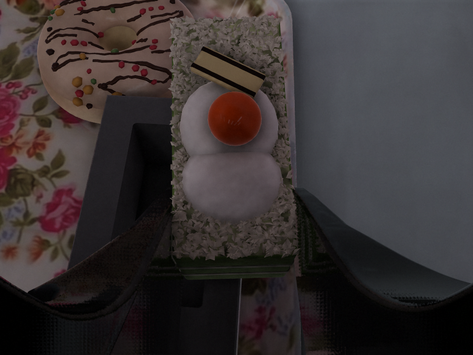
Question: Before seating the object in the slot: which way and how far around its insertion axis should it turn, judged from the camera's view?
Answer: clockwise 6°
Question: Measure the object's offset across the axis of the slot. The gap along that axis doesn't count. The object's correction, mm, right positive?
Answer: -22.2 mm
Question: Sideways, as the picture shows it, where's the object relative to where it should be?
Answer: Too far right
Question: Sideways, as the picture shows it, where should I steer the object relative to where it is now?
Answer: Further left
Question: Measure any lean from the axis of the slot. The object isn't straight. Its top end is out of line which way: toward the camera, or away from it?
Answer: toward
